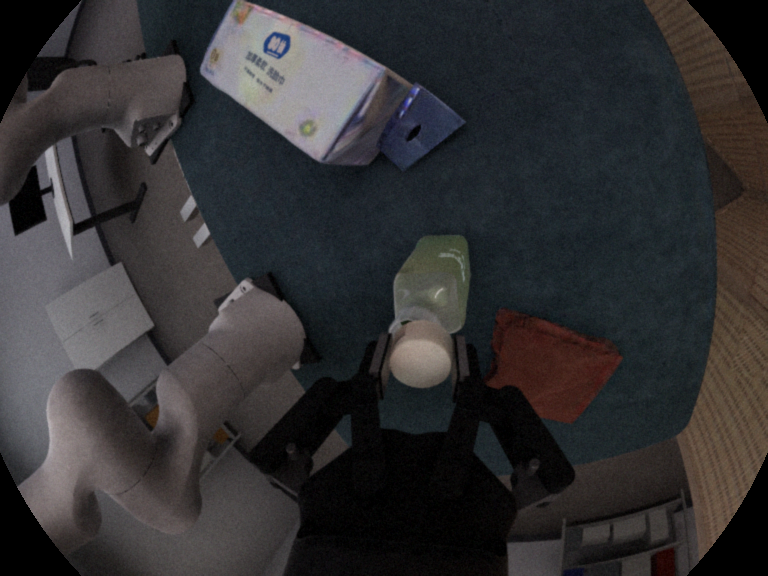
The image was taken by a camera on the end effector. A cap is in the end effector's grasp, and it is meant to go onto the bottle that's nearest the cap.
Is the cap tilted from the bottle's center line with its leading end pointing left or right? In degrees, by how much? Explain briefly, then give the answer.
Leading end at [422, 346]
20 mm back along its center line: [420, 366]
If it were straight, that would be at [413, 366]
The difference has a component of 5.6 px right
At about 1.71 px/mm, that's 5.6 / 1.71 = 3.3 mm
Its back end leans asin(3.3 / 20) = 9° that way, so its leading end points left
=> Left, 9°
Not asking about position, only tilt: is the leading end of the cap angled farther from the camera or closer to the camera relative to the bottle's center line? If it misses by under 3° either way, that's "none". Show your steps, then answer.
If it were straight, the cap would be seen about 41° from end-on
It's seen about 36° from end-on
Its back end leans 41 - 36 = 5° closer to the camera, so its leading end points farther from the camera
=> Farther
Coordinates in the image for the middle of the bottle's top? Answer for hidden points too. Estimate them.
[412, 339]
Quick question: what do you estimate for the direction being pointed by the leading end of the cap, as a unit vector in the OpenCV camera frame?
[0.18, -0.41, 0.89]
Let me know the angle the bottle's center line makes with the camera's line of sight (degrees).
40°
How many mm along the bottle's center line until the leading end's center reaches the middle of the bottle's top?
3.9 mm
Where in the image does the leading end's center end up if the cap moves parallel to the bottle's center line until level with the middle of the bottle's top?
[424, 342]
